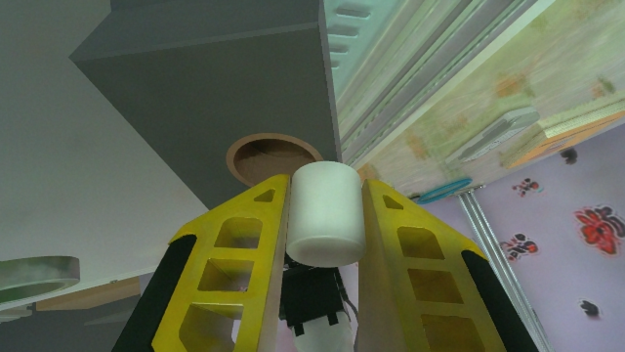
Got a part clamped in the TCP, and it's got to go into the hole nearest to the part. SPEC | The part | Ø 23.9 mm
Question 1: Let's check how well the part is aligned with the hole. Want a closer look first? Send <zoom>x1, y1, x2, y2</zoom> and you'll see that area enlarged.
<zoom>210, 30, 510, 330</zoom>
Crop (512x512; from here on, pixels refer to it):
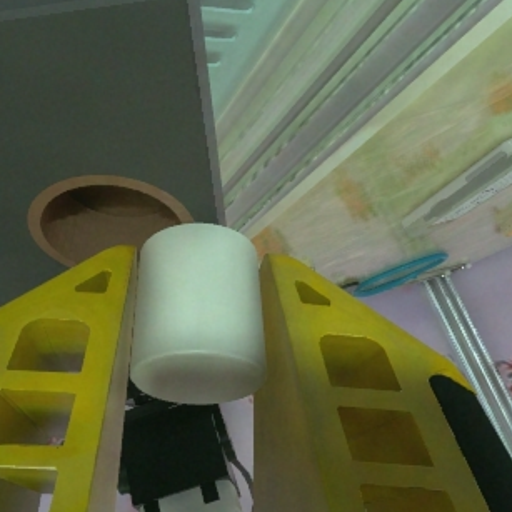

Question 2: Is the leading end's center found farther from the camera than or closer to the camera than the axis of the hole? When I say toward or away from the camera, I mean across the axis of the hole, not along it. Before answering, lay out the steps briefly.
Leading end at [198, 260], hole at [113, 234]
Gap along the axis ≈ 0.7 mm
Pushed straight in, it lands at [198, 257]
Its miss has a component of 16.9 px farther from the camera
Scale that way ≈ 2.92 px/mm
Offset = 16.9 / 2.92 = 5.8 mm
Final answer: farther

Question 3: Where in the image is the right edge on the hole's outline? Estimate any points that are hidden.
[184, 239]

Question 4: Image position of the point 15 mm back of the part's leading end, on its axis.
[198, 326]

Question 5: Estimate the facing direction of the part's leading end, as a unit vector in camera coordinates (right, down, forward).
[0.03, -0.81, 0.59]
